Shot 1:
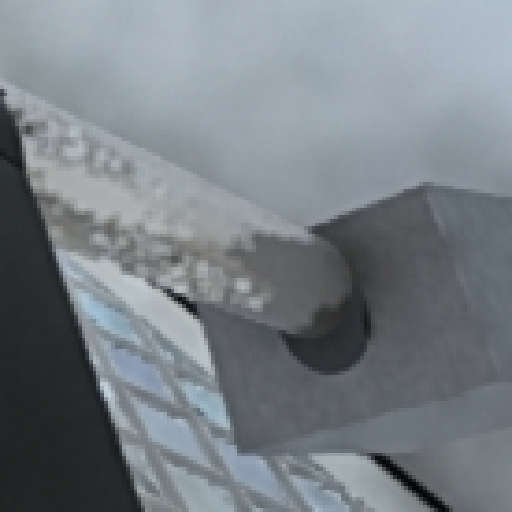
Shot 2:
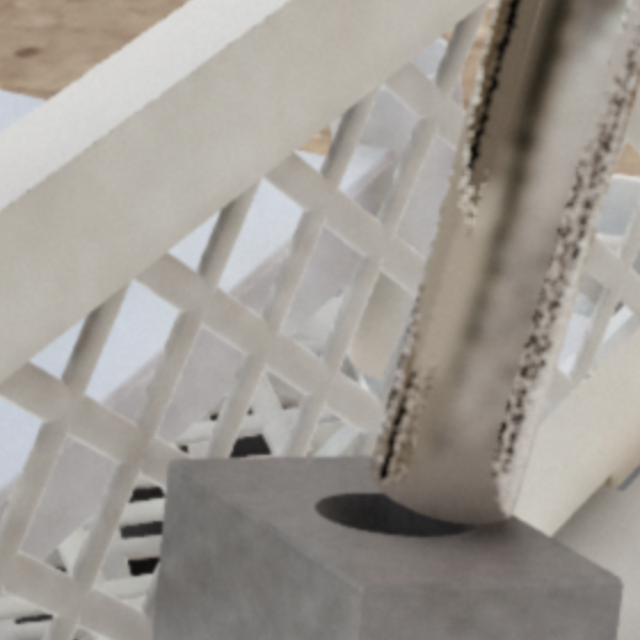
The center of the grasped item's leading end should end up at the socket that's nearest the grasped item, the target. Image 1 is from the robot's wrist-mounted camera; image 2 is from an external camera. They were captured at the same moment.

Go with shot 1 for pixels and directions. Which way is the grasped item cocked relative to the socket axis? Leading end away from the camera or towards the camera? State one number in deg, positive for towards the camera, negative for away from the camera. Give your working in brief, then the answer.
Leading end at x=303, y=283
50 mm back along its center line: x=153, y=219
If it were straight, that would be at x=87, y=262
The difference has a component of 59.0 px towards the camera
At about 5.65 px/mm, that's 59.0 / 5.65 = 10.4 mm
Its rear end leans asin(10.4 / 50) = 12° that way, so its leading end points away from the camera
Final answer: -12
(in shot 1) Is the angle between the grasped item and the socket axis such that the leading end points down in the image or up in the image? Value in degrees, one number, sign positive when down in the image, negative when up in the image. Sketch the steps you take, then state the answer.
Leading end at x=303, y=283
50 mm back along its center line: x=153, y=219
If it were straight, that would be at x=87, y=262
The difference has a component of 46.8 px up in the image
At about 7.72 px/mm, that's 46.8 / 7.72 = 6.1 mm
Its rear end leans asin(6.1 / 50) = 7° that way, so its leading end points down in the image
Final answer: +7
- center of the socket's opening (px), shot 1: x=321, y=316
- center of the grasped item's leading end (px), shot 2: x=442, y=487
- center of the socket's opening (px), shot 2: x=396, y=514
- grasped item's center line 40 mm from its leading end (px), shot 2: x=542, y=133
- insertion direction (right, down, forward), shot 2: [-0.12, 0.97, 0.22]
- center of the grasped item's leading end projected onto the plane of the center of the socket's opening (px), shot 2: x=439, y=514
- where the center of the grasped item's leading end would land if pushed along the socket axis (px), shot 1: x=313, y=285
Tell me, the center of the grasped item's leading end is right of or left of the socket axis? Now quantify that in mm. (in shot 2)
right, 4.4 mm
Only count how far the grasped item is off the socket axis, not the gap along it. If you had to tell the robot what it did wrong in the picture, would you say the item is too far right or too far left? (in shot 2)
I'd say it's too far right.
